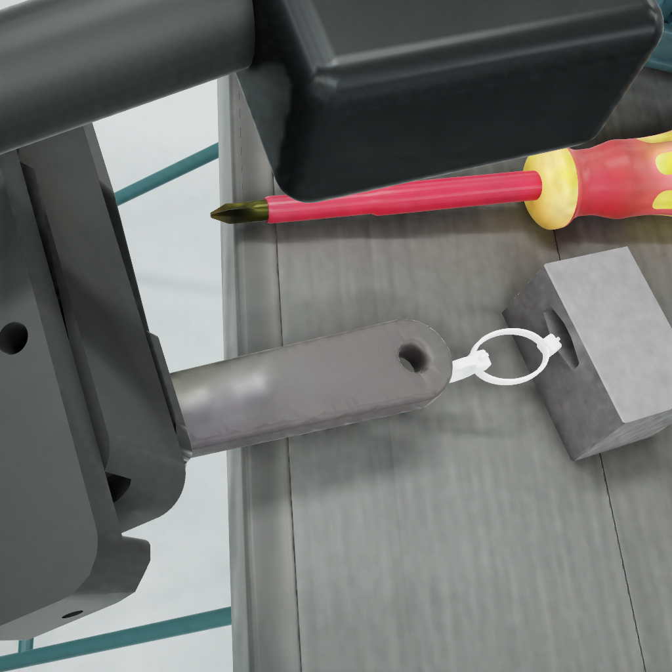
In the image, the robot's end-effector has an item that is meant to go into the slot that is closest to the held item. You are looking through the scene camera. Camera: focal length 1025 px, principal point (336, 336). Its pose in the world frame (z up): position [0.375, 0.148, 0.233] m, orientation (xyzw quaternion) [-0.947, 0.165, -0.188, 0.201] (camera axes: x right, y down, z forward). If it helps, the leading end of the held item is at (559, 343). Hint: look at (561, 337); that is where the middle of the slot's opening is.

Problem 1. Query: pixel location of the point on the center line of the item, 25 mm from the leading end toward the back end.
(483, 362)
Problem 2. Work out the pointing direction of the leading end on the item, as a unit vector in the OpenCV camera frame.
[0.88, -0.19, 0.44]
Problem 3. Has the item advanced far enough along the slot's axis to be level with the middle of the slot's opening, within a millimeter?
yes
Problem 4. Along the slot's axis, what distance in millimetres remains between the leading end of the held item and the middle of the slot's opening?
0.1 mm
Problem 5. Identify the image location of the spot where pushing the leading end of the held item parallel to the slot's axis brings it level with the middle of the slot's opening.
(560, 343)
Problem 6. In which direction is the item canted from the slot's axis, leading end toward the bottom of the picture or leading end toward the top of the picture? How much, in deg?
0.4° down
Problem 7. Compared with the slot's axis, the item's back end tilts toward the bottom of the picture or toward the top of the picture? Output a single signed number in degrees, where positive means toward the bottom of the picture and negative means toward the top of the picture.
-0.4
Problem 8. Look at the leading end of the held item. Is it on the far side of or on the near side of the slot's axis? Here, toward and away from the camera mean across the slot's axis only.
far side
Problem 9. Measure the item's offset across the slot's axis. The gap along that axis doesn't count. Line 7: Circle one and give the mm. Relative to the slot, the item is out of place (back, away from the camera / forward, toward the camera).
Back, away from the camera, 1.1 mm
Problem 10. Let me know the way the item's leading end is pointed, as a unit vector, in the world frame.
[1.00, -0.04, -0.04]
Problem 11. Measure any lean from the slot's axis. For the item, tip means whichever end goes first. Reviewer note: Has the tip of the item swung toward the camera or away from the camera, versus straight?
The tip has swung 2.3° away from the camera.
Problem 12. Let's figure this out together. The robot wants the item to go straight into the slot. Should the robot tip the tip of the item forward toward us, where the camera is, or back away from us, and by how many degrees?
Forward toward us, 2.3 degrees.
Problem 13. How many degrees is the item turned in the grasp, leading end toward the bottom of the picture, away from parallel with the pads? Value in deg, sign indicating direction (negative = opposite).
-1.6
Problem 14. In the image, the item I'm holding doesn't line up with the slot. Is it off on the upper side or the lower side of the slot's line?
lower
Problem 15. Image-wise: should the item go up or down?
Up
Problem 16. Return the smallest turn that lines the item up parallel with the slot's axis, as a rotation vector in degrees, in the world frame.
[0, -2, 0]
